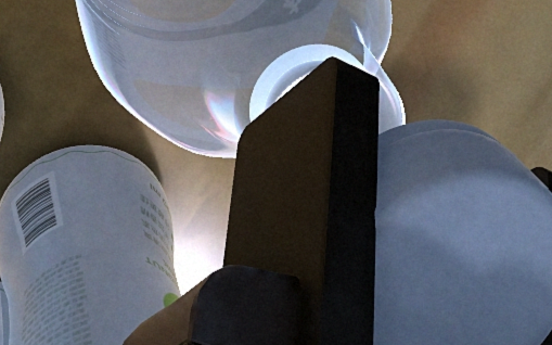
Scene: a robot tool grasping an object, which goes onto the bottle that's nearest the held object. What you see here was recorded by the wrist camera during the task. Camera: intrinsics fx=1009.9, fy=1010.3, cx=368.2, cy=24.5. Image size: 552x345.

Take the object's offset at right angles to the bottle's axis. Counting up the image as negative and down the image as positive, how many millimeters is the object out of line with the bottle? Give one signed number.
-2.4 mm
